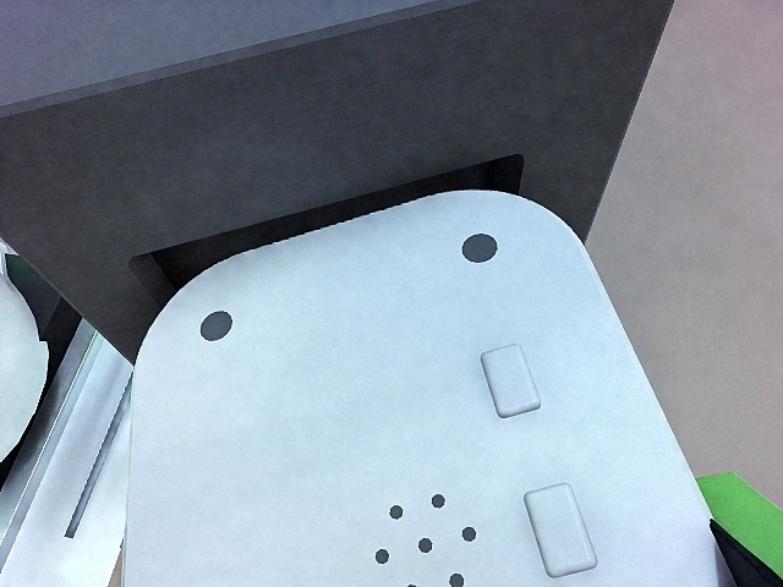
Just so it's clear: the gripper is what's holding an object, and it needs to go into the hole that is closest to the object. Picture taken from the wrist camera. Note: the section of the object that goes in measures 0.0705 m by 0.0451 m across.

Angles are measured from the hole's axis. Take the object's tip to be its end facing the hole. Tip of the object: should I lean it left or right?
Left.
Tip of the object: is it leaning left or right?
Right.
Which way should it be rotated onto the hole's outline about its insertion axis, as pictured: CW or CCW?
CW
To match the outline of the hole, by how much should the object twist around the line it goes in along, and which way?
Clockwise, 8.7°.
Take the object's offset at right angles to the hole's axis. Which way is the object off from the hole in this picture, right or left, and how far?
Right, 3 mm
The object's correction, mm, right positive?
-3 mm
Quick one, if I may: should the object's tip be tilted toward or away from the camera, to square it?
Toward
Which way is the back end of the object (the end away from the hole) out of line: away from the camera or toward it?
Toward it
